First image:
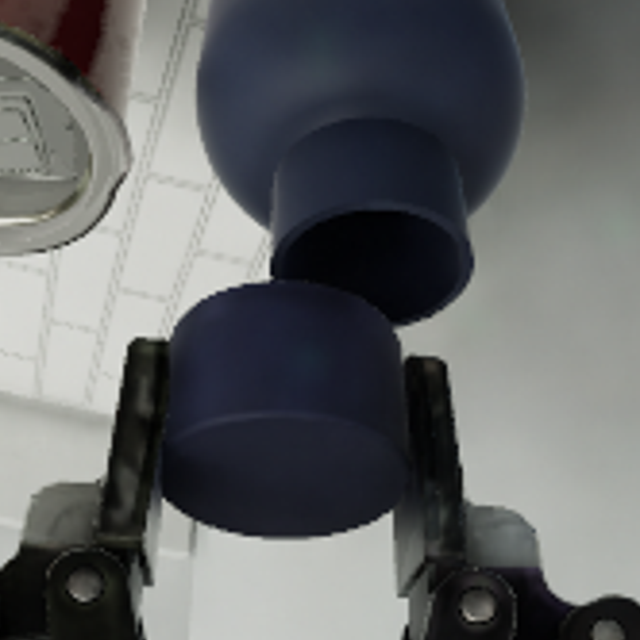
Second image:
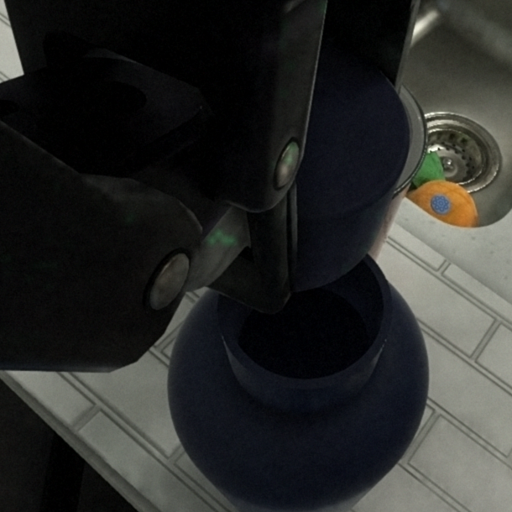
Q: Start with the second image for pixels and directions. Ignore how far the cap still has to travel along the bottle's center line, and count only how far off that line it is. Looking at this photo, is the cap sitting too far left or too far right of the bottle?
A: It's sitting too far left.

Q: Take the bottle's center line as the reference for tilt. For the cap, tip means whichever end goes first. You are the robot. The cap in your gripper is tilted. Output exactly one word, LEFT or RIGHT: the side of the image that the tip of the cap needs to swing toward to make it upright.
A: RIGHT

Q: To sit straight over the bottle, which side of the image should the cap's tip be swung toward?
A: Right

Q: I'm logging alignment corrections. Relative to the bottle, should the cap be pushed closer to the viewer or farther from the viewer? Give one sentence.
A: It should be pushed closer to the viewer.

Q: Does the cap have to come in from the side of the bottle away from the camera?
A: Yes

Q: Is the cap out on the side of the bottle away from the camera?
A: Yes
